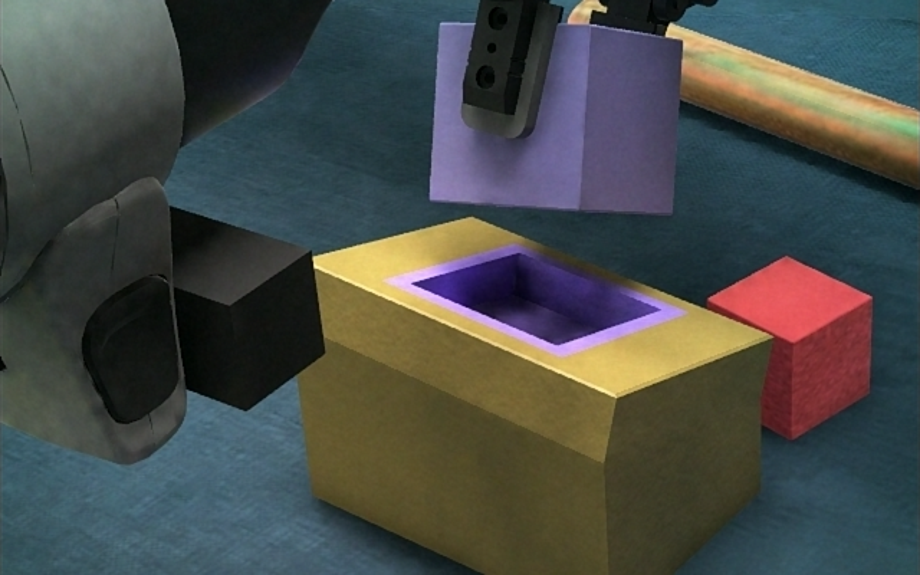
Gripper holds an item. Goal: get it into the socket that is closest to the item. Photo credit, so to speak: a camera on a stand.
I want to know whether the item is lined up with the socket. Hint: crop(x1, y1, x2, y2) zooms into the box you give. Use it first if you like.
crop(380, 0, 810, 430)
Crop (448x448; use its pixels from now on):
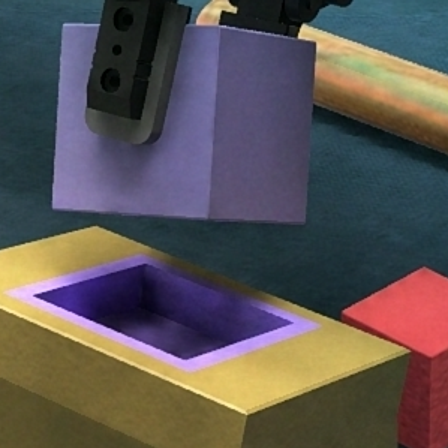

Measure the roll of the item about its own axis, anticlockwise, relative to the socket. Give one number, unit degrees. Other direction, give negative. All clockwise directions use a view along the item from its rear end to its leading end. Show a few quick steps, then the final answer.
Across its leading end, its midline runs from (104, 212) to (258, 222)
Matched to the socket, that would run from (105, 212) to (257, 222)
So it's rolled about 1° anticlockwise
Answer: 1

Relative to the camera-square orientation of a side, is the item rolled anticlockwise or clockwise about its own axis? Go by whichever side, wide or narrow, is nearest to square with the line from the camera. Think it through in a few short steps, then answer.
Across its leading end, its midline runs from (104, 212) to (258, 222)
Square to the camera, that would run from (87, 212) to (271, 223)
So it's rolled about 33° clockwise
Answer: Clockwise

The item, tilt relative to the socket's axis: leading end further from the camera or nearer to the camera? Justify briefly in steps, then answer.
If it were straight, the item would be seen about 73° from end-on
It's seen about 89° from end-on
Its rear end leans 89 - 73 = 16° further from the camera, so its leading end points nearer to the camera
Answer: Nearer

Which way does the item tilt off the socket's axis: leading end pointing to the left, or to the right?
Right

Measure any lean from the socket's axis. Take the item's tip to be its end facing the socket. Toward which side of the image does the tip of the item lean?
Right

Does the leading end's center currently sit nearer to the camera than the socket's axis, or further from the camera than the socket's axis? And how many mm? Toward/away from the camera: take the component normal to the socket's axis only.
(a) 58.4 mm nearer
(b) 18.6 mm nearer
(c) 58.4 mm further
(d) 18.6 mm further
d

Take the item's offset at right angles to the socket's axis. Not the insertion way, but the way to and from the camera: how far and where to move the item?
18.6 mm closer to the camera

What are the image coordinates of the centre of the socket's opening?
(164, 309)

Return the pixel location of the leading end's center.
(179, 217)

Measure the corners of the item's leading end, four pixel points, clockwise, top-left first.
(50, 210), (154, 214), (306, 224), (206, 220)

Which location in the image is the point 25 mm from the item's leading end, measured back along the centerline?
(185, 125)

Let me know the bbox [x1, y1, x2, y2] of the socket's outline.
[31, 263, 295, 360]

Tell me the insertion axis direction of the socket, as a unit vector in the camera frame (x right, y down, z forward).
[-0.15, 0.93, 0.34]

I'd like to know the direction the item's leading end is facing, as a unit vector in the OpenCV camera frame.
[-0.06, 1.00, 0.05]

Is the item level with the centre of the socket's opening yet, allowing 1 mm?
No

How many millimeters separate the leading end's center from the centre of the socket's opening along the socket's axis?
20.1 mm

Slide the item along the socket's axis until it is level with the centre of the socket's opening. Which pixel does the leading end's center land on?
(167, 286)
